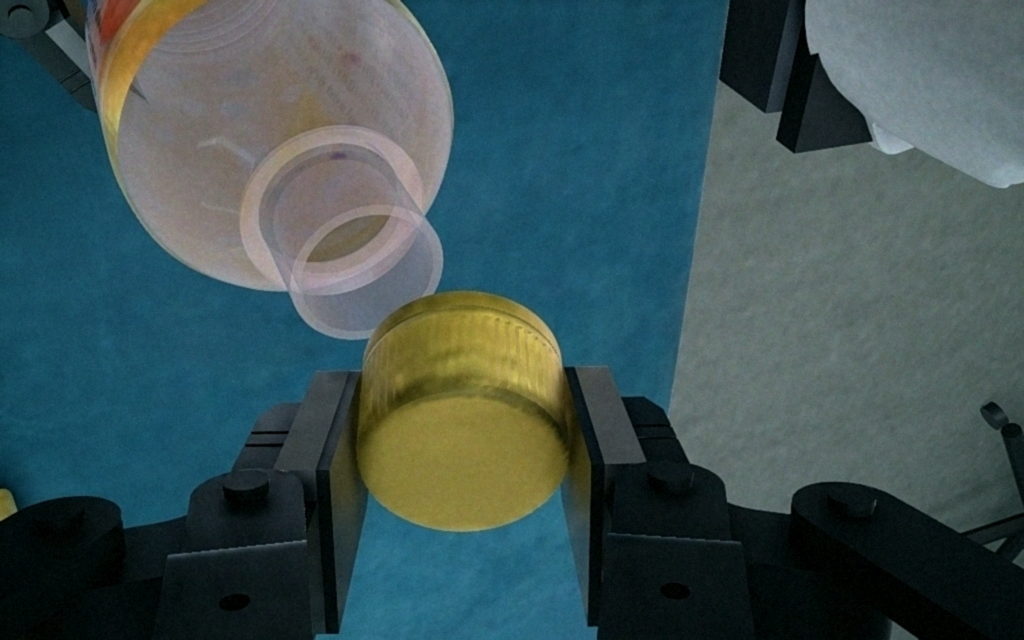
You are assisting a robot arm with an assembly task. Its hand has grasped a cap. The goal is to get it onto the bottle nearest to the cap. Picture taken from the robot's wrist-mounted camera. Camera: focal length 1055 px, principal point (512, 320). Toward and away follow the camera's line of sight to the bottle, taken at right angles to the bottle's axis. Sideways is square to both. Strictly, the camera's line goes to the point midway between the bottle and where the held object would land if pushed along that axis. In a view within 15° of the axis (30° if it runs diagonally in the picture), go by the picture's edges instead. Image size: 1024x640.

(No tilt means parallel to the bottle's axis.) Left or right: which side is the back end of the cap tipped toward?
Left

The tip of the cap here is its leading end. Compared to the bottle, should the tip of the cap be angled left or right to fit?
Left.

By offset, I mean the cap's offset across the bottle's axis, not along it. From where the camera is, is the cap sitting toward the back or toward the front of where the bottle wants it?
back

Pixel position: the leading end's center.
(462, 370)

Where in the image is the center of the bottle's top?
(369, 275)

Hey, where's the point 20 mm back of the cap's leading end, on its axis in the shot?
(463, 464)

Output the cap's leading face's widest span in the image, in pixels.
198 px

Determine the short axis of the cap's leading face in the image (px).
149 px

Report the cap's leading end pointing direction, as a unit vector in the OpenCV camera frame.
[-0.04, -0.62, 0.78]

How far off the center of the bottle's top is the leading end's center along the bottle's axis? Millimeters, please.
18 mm

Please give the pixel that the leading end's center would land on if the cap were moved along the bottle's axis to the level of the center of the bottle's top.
(424, 305)

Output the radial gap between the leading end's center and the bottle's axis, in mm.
12 mm
